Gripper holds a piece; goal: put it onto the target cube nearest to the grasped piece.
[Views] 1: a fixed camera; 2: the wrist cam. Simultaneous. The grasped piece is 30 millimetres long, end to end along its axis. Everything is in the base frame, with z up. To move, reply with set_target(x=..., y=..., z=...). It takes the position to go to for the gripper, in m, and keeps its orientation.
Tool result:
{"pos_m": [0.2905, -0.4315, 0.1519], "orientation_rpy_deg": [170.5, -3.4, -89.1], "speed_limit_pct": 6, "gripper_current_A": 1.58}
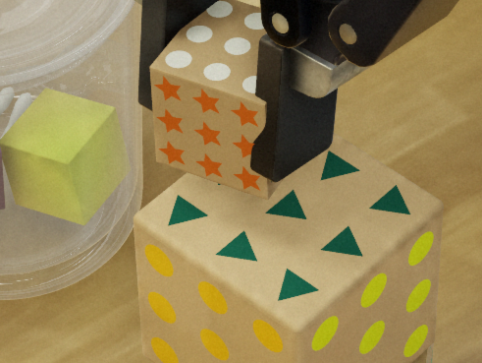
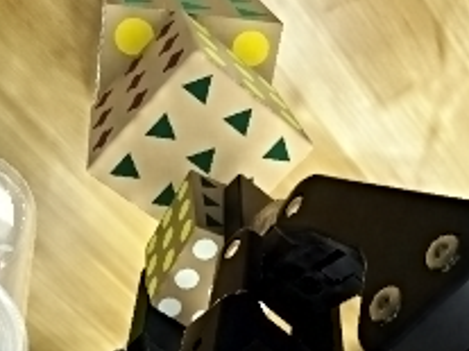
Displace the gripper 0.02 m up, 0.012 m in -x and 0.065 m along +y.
set_target(x=0.2785, y=-0.3665, z=0.1719)
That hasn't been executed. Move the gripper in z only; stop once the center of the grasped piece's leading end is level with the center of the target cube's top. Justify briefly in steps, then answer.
Now at [0.2905, -0.4315, 0.1519]
Move by [0.0000, 0.0000, -0.0217]
x: 0.2905 + 0.0000 = 0.2905
y: -0.4315 + 0.0000 = -0.4315
z: 0.1519 - 0.0217 = 0.1302
Final answer: set_target(x=0.2905, y=-0.4315, z=0.1302)
